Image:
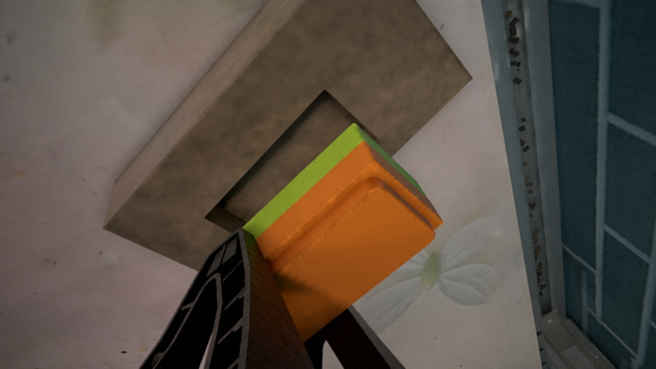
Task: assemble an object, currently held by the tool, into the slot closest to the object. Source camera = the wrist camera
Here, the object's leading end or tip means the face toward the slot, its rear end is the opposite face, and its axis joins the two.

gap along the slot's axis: 29.1 mm
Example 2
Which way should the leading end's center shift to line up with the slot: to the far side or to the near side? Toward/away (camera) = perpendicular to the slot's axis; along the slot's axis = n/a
far side
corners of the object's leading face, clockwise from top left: (206, 261), (353, 121), (417, 181), (278, 299)
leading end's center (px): (311, 221)
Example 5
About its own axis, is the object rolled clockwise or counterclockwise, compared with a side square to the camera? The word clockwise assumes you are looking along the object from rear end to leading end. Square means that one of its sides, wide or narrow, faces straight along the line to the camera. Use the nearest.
counterclockwise
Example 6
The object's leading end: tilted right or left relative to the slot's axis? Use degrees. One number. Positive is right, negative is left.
5.1
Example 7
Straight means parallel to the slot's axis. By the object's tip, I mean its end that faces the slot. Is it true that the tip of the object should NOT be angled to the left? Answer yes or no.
no
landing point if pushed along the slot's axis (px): (291, 173)
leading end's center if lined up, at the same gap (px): (313, 227)
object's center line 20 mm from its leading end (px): (323, 268)
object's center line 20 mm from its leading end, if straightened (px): (329, 266)
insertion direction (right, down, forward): [-0.28, -0.53, 0.80]
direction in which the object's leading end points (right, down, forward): [-0.19, -0.55, 0.81]
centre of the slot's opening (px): (293, 179)
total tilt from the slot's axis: 5.1 degrees
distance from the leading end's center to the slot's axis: 2.4 mm
